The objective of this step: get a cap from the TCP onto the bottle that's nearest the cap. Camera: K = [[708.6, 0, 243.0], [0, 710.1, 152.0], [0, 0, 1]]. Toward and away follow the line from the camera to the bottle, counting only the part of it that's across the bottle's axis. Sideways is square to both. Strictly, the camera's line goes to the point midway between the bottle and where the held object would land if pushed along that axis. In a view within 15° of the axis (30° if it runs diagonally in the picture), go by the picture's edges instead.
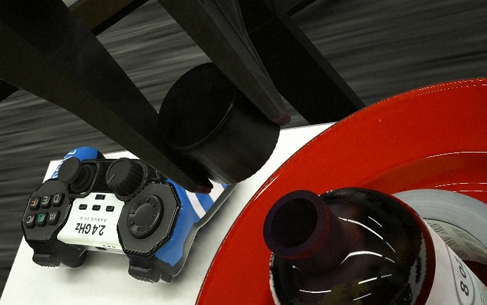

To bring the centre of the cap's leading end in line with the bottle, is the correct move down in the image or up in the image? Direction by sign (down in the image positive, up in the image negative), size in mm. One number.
+8
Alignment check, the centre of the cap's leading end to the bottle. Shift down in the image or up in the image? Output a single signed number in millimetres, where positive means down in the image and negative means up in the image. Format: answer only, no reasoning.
+8
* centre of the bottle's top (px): (293, 222)
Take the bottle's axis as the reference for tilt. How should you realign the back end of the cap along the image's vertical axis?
Tilt it up
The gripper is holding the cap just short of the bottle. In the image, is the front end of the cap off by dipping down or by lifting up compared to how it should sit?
up
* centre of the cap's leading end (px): (239, 140)
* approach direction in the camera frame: [0.55, 0.47, 0.69]
